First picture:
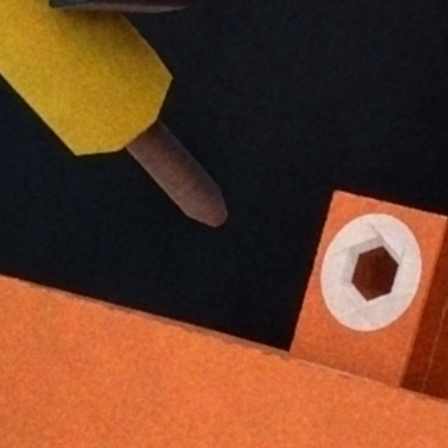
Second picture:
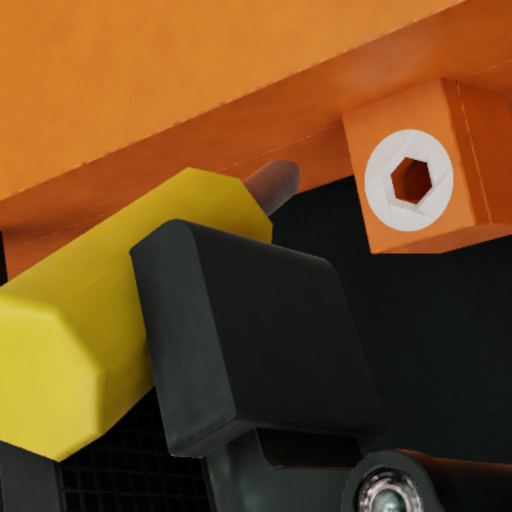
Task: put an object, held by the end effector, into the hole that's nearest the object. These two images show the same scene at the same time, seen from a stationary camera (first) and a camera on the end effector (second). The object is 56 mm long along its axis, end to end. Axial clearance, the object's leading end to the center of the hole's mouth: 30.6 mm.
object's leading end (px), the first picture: [219, 219]
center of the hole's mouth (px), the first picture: [370, 271]
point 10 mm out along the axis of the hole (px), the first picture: [326, 258]
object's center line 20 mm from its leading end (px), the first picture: [129, 119]
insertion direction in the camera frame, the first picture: [0.62, 0.13, 0.77]
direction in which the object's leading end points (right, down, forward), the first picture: [0.54, 0.53, 0.65]
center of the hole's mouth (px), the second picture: [407, 180]
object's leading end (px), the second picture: [292, 169]
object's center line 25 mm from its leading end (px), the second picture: [201, 241]
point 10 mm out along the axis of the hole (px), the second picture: [370, 176]
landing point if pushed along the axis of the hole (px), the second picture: [418, 181]
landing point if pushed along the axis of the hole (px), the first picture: [361, 263]
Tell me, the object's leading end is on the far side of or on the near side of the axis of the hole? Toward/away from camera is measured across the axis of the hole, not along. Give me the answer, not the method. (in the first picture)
far side
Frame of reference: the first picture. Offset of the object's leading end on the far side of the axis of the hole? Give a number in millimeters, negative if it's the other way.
2
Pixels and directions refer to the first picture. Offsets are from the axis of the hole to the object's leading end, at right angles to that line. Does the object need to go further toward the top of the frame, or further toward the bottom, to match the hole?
Further toward the bottom
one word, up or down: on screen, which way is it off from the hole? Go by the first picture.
up
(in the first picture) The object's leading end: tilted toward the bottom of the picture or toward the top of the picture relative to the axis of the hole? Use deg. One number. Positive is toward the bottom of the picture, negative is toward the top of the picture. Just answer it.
23
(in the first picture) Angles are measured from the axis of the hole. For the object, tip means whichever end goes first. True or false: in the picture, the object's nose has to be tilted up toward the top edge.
True
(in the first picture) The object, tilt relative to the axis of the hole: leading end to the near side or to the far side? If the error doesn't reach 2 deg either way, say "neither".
near side
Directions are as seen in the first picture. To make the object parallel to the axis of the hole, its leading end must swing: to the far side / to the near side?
far side
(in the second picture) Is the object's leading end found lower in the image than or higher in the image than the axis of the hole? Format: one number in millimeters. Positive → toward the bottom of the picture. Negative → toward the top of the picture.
0
